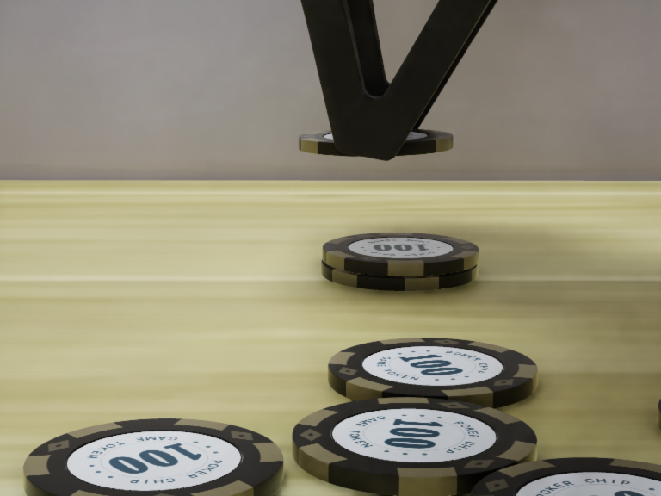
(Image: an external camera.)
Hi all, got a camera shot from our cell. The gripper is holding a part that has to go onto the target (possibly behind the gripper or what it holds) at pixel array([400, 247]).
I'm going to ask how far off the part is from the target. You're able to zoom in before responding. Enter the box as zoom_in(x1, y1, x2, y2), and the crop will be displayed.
zoom_in(180, 40, 590, 450)
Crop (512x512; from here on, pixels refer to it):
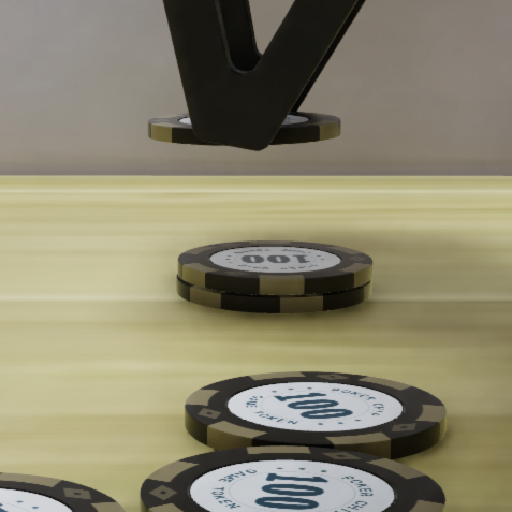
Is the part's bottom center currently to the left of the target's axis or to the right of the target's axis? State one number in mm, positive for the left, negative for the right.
6.7
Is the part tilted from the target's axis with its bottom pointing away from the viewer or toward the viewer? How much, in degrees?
toward, 1.5 degrees
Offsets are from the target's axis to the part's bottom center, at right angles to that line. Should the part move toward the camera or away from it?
toward
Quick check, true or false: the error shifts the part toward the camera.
False
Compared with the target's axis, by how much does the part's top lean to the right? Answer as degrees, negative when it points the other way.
-1.1
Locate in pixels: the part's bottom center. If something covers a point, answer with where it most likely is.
[244, 135]
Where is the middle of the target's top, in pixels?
[275, 258]
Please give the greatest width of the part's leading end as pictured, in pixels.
193 px
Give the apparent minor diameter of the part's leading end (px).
21 px
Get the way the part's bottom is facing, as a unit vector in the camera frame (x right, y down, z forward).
[0.01, 0.98, 0.17]
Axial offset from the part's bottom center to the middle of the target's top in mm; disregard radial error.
24.3 mm
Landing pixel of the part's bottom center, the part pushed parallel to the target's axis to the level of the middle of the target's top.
[243, 249]
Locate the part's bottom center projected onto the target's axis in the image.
[276, 141]
